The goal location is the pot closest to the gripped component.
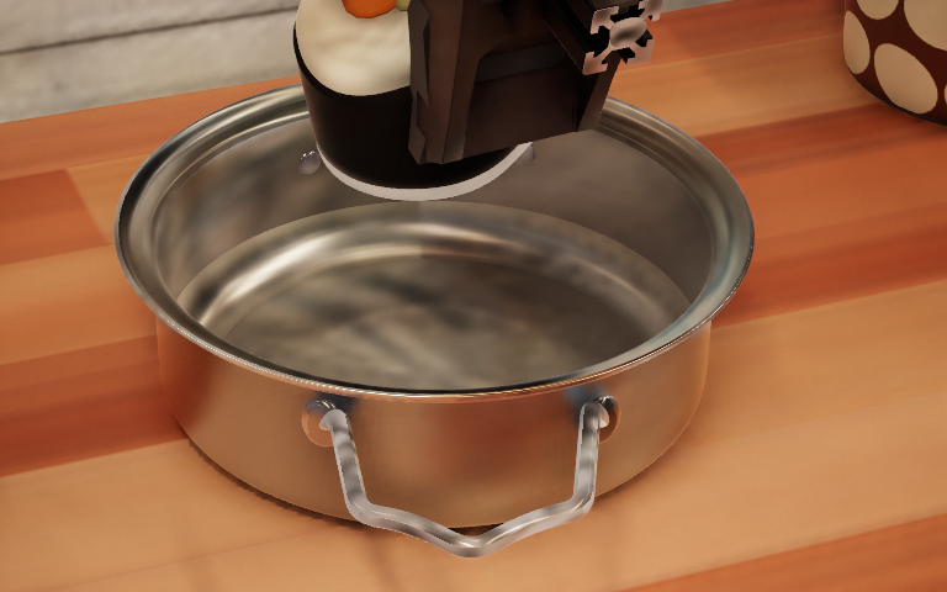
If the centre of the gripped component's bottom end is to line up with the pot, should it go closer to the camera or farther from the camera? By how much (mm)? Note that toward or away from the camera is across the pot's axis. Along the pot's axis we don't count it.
Closer, 1.5 mm
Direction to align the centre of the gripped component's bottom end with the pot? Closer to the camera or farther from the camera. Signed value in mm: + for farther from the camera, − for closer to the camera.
-1.5
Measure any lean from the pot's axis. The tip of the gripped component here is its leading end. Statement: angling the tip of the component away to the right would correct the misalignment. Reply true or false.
false
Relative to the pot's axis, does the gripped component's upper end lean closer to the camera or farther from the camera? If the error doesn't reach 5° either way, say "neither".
Closer
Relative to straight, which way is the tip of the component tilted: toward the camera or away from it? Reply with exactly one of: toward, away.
away
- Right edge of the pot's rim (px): [745, 220]
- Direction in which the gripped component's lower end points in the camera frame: [0.12, 0.65, 0.75]
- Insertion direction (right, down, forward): [-0.02, 0.84, 0.54]
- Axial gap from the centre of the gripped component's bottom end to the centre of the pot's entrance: 16.5 mm
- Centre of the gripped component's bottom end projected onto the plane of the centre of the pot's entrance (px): [438, 212]
